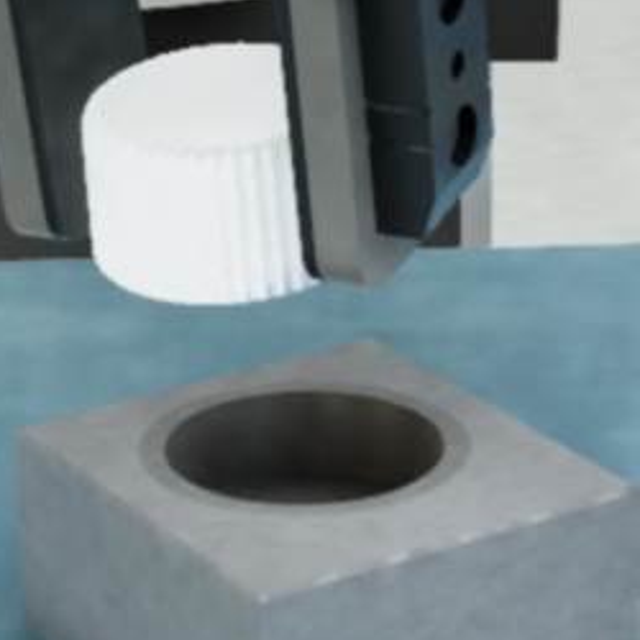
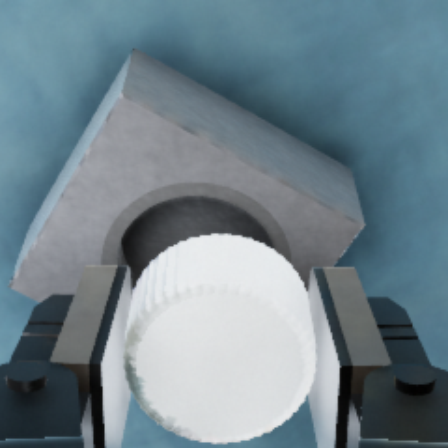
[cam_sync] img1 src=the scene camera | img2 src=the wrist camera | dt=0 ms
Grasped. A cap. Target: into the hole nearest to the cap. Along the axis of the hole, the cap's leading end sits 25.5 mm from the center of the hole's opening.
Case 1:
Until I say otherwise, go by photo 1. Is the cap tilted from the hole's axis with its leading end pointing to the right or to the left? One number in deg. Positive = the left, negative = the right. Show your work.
Leading end at (233, 240)
10 mm back along its center line: (225, 155)
If it were straight, that would be at (231, 151)
The difference has a component of 5.8 px to the left
At about 9.55 px/mm, that's 5.8 / 9.55 = 0.6 mm
Its rear end leans asin(0.6 / 10) = 3° that way, so its leading end points to the right
Answer: -3
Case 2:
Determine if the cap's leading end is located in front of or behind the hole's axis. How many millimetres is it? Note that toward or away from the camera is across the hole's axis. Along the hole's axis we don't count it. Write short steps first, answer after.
Photo 1: leading end at (233, 240), hole at (304, 446)
Photo 2: leading end at (219, 316), hole at (196, 267)
Let g be the gap along the axis, d the offset away from photo 1's camera, and s the offset to the right in photo 1
s ≈ -7.1 mm
In photo 1 it looks 21.9 mm out along the axis: 0.91 g + 0.41 d = 21.9
In photo 2 it looks 4.3 mm across the axis (right is positive): 0.52 d - 0.86 s = 4.3
Solving: g = 25.6 mm, d = -3.5 mm
Answer: in front, 3.5 mm
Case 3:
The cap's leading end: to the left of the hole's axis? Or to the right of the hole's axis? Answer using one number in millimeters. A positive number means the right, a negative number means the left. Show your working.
Leading end at (233, 240), hole at (304, 446)
Gap along the axis ≈ 25.5 mm
Pushed straight in, it lands at (238, 460)
Its miss has a component of 65.4 px to the left
Scale that way ≈ 9.19 px/mm
Offset = 65.4 / 9.19 = 7.1 mm
Answer: -7.1
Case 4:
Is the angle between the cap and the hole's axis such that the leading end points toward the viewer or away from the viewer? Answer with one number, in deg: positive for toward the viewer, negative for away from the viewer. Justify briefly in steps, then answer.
If it were straight, the cap would be seen about 69° from end-on
It's seen about 64° from end-on
Its rear end leans 69 - 64 = 5° toward the viewer, so its leading end points away from the viewer
Answer: -5
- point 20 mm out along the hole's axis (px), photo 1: (301, 275)
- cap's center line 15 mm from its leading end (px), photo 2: (219, 362)
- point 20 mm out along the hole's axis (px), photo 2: (192, 328)
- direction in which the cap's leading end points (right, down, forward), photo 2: [-0.02, -0.33, 0.94]
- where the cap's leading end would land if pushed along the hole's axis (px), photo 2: (221, 238)
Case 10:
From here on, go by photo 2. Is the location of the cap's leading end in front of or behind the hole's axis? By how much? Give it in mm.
in front, 6.5 mm
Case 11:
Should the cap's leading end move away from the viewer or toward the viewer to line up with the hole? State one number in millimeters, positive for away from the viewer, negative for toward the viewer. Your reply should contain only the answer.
+6.5
